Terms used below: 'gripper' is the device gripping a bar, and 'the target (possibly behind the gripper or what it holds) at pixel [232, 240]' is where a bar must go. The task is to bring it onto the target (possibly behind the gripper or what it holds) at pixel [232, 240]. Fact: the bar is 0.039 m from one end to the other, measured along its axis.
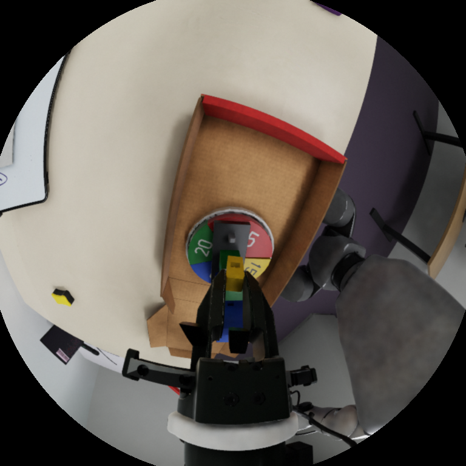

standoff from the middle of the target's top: 24 mm
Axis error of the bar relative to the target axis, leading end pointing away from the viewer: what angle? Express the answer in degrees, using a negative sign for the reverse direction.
13
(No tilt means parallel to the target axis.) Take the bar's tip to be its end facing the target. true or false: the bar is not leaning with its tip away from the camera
false
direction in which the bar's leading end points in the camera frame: [0.01, -0.26, 0.96]
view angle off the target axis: 30 degrees
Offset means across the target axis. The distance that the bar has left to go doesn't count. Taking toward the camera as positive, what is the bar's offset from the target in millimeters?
-10 mm
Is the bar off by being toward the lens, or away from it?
Away from the lens, 10 mm.
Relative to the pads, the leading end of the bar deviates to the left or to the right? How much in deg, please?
3 degrees right
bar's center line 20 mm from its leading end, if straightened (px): (236, 276)
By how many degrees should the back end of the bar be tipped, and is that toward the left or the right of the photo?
4°, toward the right.
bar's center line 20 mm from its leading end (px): (234, 273)
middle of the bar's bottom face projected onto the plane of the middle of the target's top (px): (232, 249)
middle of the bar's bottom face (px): (234, 262)
